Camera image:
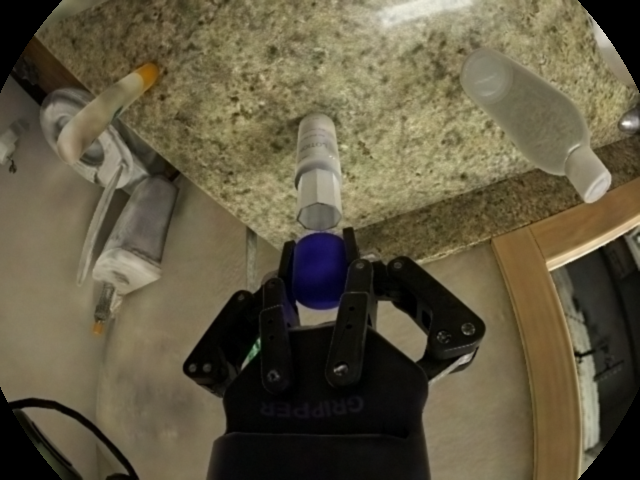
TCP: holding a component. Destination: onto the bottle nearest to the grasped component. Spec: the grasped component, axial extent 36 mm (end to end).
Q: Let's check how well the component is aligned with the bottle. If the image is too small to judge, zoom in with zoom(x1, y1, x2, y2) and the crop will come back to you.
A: zoom(230, 210, 420, 400)
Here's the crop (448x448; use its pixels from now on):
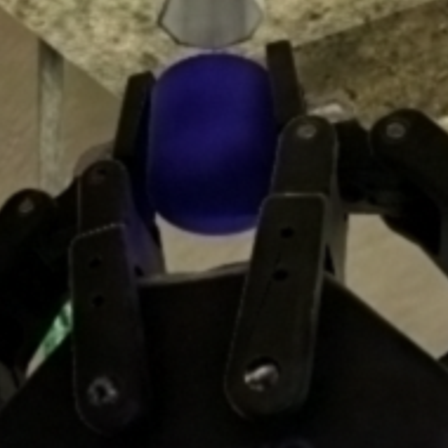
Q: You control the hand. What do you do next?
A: Tilt the component's tail end 13.1° further from the camera, pivoting on its leading end. Shift the component 15.0 mm nearer to the camera. Then slide it straight on.
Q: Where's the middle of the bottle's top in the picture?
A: (210, 19)
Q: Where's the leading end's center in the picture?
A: (215, 101)
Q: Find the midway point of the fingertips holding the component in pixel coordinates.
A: (215, 81)
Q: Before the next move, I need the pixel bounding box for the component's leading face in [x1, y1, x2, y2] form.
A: [151, 52, 279, 142]
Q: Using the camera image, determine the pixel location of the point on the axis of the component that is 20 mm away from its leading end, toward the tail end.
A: (217, 156)
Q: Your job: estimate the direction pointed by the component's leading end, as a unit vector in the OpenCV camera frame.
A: [-0.02, -0.68, 0.73]
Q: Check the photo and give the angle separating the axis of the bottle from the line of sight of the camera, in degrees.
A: 50.7
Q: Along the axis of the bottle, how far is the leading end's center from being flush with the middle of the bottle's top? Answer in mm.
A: 17.5 mm
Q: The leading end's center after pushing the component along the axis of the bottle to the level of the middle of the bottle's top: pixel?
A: (213, 51)
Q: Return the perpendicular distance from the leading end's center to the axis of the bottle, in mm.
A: 15.0
